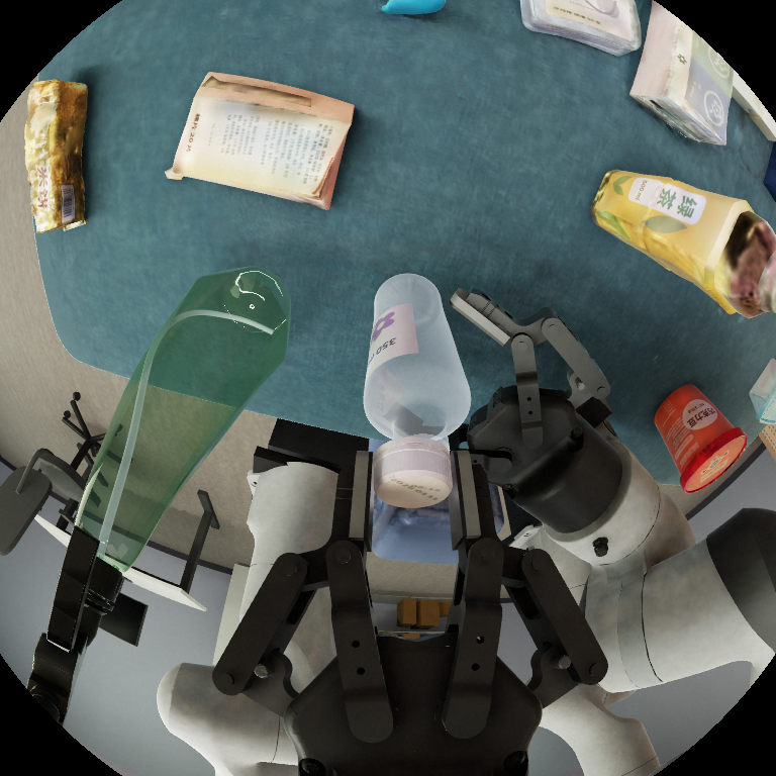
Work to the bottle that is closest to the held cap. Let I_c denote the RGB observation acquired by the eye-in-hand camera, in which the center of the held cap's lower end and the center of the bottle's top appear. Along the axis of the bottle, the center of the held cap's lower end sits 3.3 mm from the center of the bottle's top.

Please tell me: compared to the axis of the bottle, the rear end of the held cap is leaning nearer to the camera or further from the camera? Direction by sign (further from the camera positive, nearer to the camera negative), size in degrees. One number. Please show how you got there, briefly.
Leading end at [411, 458]
10 mm back along its center line: [412, 478]
If it were straight, that would be at [412, 477]
The difference has a component of 1.1 px further from the camera
At about 1.33 px/mm, that's 1.1 / 1.33 = 0.8 mm
Its rear end leans asin(0.8 / 10) = 5° that way, so its leading end points nearer to the camera
Answer: 5
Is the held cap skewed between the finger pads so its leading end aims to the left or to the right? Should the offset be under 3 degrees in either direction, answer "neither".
neither
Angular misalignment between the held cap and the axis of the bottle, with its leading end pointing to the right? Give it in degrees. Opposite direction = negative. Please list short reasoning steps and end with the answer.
Leading end at [411, 458]
10 mm back along its center line: [412, 478]
If it were straight, that would be at [412, 477]
The difference has a component of 0.1 px to the left
At about 2.41 px/mm, that's 0.1 / 2.41 = 0.0 mm
Its rear end leans asin(0.0 / 10) = 0° that way
Answer: 0
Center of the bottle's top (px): [421, 452]
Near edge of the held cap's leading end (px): [410, 436]
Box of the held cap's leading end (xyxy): [373, 436, 449, 477]
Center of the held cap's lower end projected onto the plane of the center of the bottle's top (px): [411, 452]
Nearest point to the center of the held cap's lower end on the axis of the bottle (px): [421, 458]
